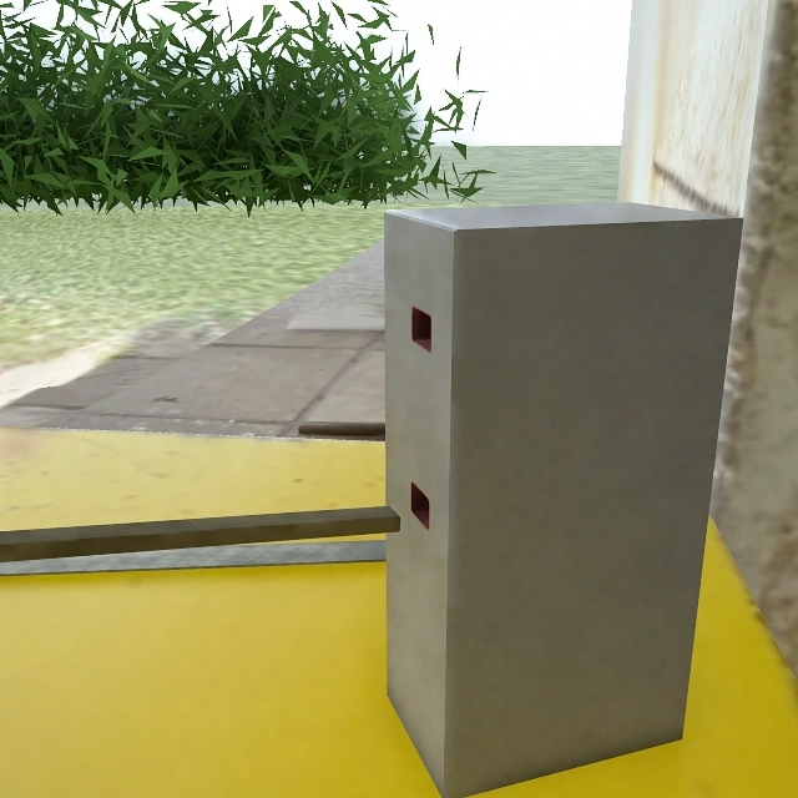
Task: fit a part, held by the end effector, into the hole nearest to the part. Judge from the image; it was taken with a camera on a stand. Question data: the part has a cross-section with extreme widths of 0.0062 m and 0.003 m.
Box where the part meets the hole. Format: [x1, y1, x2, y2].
[150, 370, 470, 690]
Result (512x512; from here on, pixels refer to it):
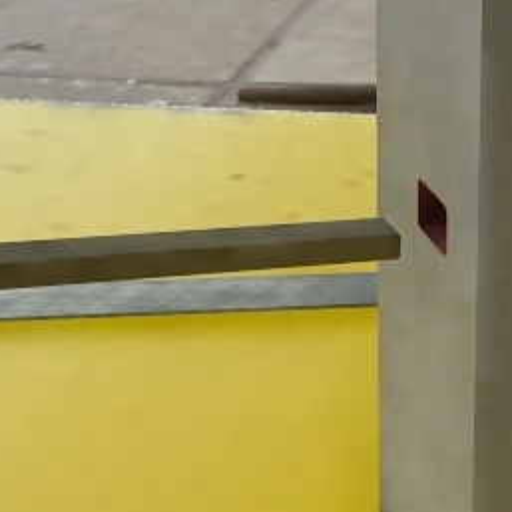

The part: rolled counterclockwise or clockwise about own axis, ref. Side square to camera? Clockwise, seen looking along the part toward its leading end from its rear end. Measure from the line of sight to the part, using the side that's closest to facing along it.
clockwise

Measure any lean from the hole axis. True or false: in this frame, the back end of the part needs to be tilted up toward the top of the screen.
False

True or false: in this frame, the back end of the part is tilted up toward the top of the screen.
True

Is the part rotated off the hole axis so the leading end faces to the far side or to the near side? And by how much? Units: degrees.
2° to the far side

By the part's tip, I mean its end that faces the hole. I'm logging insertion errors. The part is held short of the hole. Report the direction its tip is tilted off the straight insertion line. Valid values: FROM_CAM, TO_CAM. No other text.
FROM_CAM

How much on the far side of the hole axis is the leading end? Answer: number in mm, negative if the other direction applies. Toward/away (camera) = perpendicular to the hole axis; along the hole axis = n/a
-3

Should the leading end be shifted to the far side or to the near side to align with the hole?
far side
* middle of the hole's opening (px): (431, 216)
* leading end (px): (393, 237)
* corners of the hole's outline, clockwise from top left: (418, 177), (446, 208), (446, 258), (418, 225)
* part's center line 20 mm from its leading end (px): (217, 250)
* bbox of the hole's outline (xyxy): [418, 177, 446, 258]
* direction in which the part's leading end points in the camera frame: [0.94, -0.02, 0.34]
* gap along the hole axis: 6 mm
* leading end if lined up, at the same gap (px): (383, 224)
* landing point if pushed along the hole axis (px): (442, 230)
